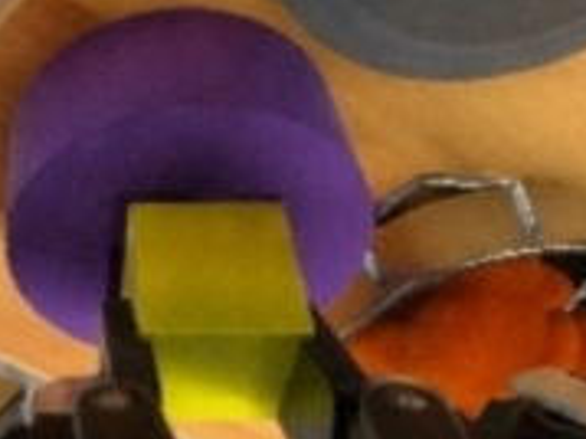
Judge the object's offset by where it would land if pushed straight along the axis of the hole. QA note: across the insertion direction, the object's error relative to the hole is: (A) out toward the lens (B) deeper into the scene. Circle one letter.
A
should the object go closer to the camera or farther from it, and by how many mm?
farther from the camera, 6.3 mm
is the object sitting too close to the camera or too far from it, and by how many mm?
too close to the camera, 6.3 mm
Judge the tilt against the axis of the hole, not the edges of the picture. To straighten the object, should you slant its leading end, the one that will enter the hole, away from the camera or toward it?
away
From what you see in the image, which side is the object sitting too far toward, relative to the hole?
The right
